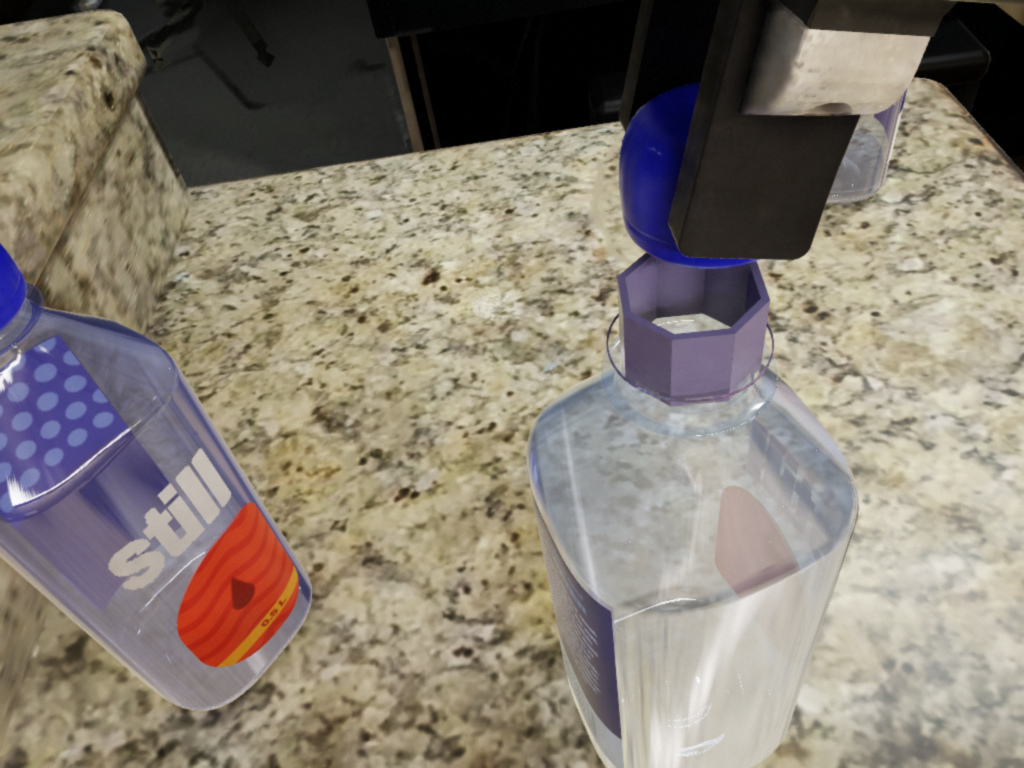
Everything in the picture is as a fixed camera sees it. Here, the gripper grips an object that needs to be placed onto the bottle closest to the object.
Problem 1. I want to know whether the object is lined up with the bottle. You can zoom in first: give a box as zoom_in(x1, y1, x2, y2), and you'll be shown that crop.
zoom_in(590, 60, 890, 360)
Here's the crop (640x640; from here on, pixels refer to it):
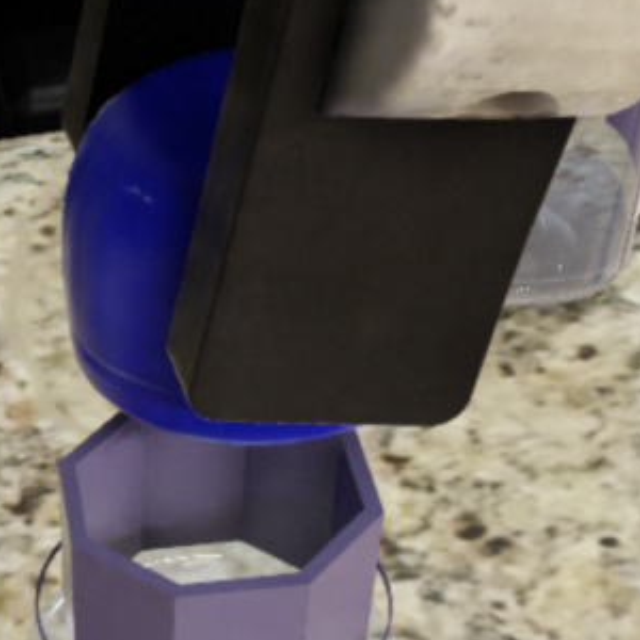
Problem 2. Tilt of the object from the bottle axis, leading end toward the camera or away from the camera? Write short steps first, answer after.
If it were straight, the object would be seen about 54° from end-on
It's seen about 57° from end-on
Its top leans 57 - 54 = 3° away from the camera, so its leading end points toward the camera
Answer: toward
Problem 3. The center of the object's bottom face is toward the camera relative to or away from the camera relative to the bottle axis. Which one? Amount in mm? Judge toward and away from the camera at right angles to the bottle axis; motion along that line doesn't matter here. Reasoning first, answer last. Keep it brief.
Leading end at (259, 341), bottle at (215, 486)
Gap along the axis ≈ 4.6 mm
Pushed straight on, it lands at (256, 385)
Its miss has a component of 101.0 px away from the camera
Scale that way ≈ 7.65 px/mm
Offset = 101.0 / 7.65 = 13.2 mm
Answer: away, 13.2 mm
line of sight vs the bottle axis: 49 degrees
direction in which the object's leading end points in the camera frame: [0.15, 0.71, 0.68]
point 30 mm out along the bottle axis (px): (229, 156)
